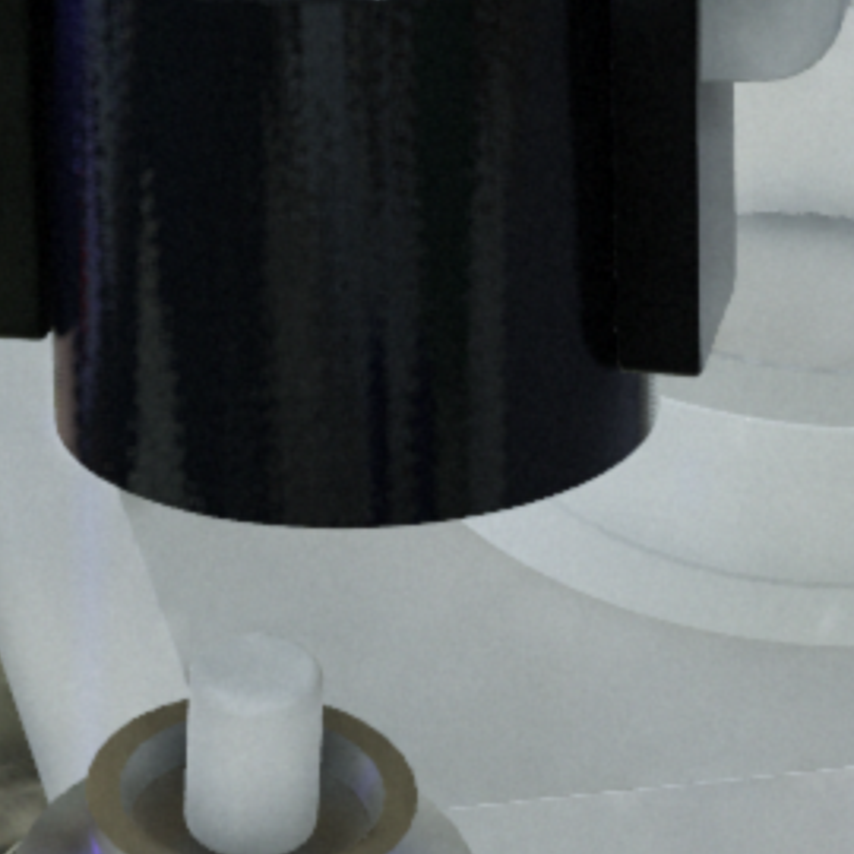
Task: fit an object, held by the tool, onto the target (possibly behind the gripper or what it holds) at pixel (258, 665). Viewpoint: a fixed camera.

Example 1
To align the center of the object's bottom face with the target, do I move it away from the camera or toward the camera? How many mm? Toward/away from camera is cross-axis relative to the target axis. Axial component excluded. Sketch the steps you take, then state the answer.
Leading end at (357, 409), target at (258, 665)
Gap along the axis ≈ 33.1 mm
Pushed straight on, it lands at (337, 717)
Its miss has a component of 47.4 px toward the camera
Scale that way ≈ 6.7 px/mm
Offset = 47.4 / 6.7 = 7.1 mm
Final answer: Away, 7.1 mm
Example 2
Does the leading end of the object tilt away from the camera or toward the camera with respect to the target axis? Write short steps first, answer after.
Leading end at (357, 409)
30 mm back along its center line: (348, 81)
If it were straight, that would be at (376, 114)
The difference has a component of 38.8 px away from the camera
At about 6.35 px/mm, that's 38.8 / 6.35 = 6.1 mm
Its upper end leans asin(6.1 / 30) = 12° that way, so its leading end points toward the camera
Final answer: Toward
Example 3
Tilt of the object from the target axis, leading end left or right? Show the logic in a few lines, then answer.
Leading end at (357, 409)
30 mm back along its center line: (348, 81)
If it were straight, that would be at (376, 114)
The difference has a component of 29.2 px left
At about 11.89 px/mm, that's 29.2 / 11.89 = 2.5 mm
Its upper end leans asin(2.5 / 30) = 5° that way, so its leading end points right
Final answer: Right
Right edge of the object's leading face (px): (659, 404)
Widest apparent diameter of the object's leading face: 605 px
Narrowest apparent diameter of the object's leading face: 232 px
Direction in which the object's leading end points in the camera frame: [0.01, 0.91, 0.41]
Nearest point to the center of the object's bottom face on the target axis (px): (276, 358)
